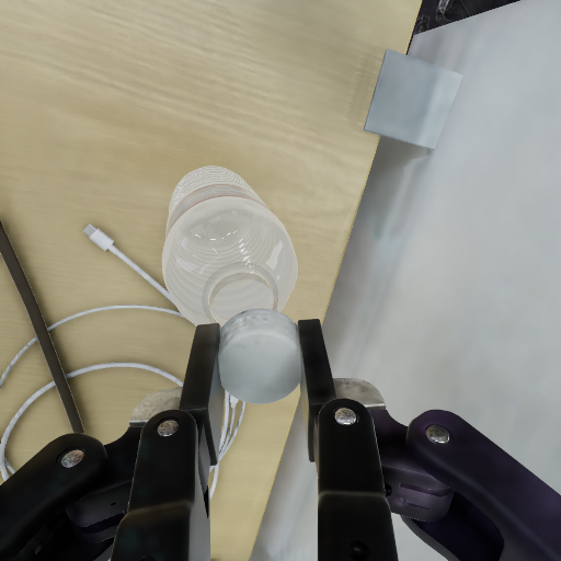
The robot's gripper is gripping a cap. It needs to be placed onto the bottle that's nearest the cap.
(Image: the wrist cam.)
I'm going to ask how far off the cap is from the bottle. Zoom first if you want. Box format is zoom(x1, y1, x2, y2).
zoom(170, 250, 340, 420)
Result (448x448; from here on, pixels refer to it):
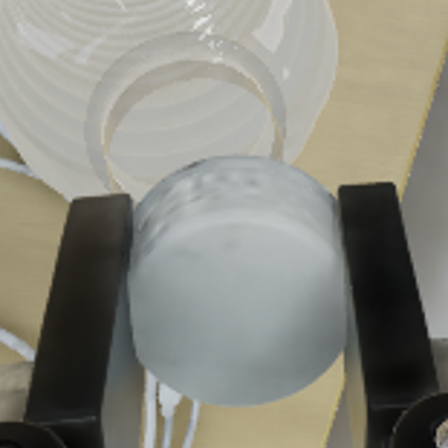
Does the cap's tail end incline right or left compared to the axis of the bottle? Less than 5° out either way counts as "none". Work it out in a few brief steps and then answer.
Leading end at (238, 259)
10 mm back along its center line: (239, 305)
If it were straight, that would be at (253, 304)
The difference has a component of 13.9 px left
At about 8.79 px/mm, that's 13.9 / 8.79 = 1.6 mm
Its tail end leans asin(1.6 / 10) = 9° that way, so its leading end points right
=> left
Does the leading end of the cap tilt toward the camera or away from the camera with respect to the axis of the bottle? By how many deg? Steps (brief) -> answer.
Leading end at (238, 259)
10 mm back along its center line: (239, 305)
If it were straight, that would be at (253, 304)
The difference has a component of 2.9 px toward the camera
At about 7.28 px/mm, that's 2.9 / 7.28 = 0.4 mm
Its tail end leans asin(0.4 / 10) = 2° that way, so its leading end points away from the camera
=> away, 2°
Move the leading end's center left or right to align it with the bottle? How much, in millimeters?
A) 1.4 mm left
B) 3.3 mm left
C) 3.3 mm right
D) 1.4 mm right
A
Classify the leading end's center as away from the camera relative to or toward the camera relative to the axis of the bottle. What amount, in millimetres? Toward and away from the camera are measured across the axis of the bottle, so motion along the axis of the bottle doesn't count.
away, 2.2 mm
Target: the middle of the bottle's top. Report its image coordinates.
(190, 139)
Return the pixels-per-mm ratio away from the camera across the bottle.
6.1
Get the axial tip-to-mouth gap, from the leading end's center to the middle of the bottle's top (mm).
31.7 mm
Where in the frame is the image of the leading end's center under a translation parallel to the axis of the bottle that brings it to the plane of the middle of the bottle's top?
(203, 148)
